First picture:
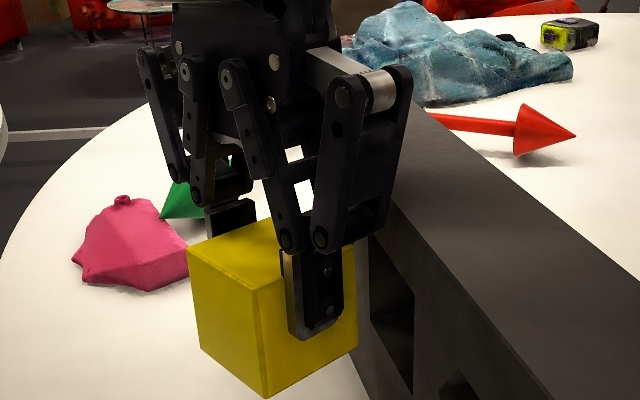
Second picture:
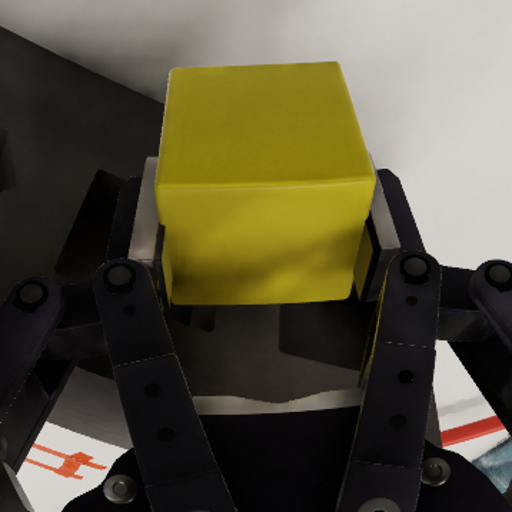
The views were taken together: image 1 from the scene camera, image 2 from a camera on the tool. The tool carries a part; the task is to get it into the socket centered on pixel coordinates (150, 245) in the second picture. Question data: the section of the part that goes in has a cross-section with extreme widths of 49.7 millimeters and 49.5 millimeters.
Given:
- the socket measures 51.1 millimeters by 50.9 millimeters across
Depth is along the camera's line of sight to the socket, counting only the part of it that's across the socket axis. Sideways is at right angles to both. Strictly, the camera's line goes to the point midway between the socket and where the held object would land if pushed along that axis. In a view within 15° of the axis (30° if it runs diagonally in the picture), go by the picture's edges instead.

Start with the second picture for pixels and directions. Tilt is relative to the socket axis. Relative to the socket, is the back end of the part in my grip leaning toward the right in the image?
No
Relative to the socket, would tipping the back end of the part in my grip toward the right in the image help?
Yes
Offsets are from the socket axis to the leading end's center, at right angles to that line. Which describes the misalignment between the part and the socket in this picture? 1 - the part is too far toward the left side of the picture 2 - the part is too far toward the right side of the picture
2
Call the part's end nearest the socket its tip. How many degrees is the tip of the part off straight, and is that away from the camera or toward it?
13°, away from the camera
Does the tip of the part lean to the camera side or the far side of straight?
It leans to the far side, by 13°.
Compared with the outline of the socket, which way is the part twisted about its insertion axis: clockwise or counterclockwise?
It's twisted counterclockwise.
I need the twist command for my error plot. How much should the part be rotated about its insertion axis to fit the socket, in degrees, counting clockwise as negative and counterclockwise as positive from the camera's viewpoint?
-6°
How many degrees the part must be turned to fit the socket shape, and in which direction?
6° clockwise
